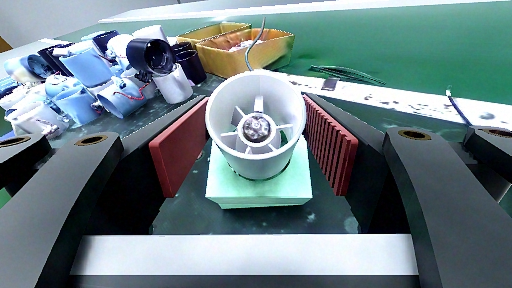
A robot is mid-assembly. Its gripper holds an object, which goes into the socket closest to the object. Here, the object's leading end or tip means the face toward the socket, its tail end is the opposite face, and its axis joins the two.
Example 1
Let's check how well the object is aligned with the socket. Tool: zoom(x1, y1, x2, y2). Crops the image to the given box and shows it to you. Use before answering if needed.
zoom(170, 80, 320, 230)
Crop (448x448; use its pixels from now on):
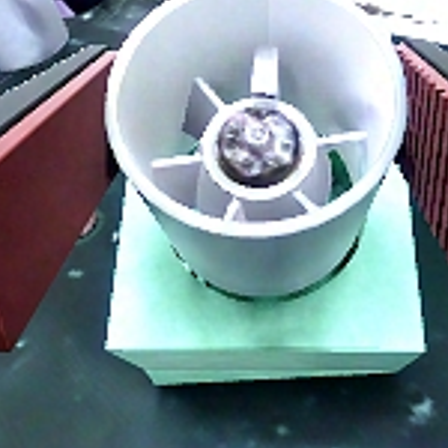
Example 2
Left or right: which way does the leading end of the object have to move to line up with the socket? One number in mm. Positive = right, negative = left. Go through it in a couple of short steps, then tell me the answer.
Leading end at (262, 197), socket at (265, 203)
Gap along the axis ≈ 3.5 mm
Pushed straight in, it lands at (262, 202)
Its miss has a component of 2.2 px left
Scale that way ≈ 3.51 px/mm
Offset = 2.2 / 3.51 = 0.6 mm
Answer: 0.6
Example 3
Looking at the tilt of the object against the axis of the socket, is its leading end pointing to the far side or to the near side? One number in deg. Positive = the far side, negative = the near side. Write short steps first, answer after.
If it were straight, the object would be seen about 24° from end-on
It's seen about 21° from end-on
Its tail end leans 24 - 21 = 3° to the near side, so its leading end points to the far side
Answer: 3
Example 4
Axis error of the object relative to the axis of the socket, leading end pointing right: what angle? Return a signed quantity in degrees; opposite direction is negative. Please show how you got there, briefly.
Leading end at (262, 197)
50 mm back along its center line: (256, 105)
If it were straight, that would be at (249, 94)
The difference has a component of 5.3 px right
At about 5.09 px/mm, that's 5.3 / 5.09 = 1.0 mm
Its tail end leans asin(1.0 / 50) = 1° that way, so its leading end points left
Answer: -1
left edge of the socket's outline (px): (165, 215)
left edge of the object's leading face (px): (162, 208)
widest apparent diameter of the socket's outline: 202 px
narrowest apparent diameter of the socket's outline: 185 px
